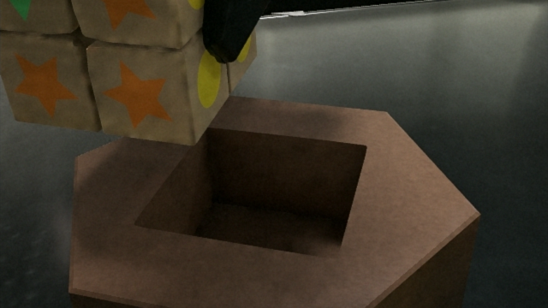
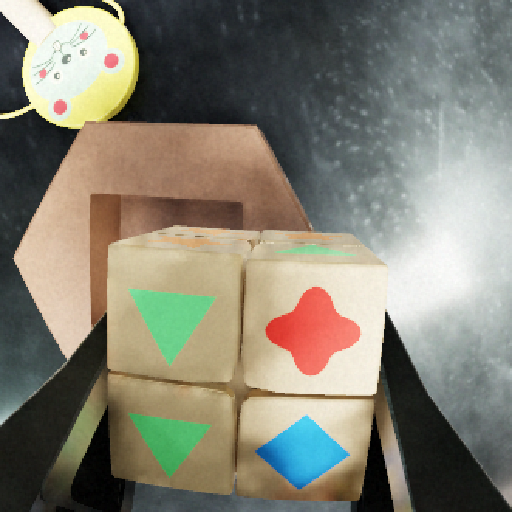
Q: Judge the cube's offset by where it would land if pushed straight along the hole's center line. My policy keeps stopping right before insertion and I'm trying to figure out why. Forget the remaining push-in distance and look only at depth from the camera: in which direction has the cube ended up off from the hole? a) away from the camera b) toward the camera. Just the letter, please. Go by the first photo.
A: a
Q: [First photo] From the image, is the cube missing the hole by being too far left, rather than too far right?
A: Yes
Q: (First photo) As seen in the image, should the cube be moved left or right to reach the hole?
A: Right
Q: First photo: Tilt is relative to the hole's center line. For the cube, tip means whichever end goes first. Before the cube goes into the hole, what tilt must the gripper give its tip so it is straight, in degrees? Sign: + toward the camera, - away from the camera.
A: +2°
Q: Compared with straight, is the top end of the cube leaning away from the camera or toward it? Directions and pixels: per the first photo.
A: Toward
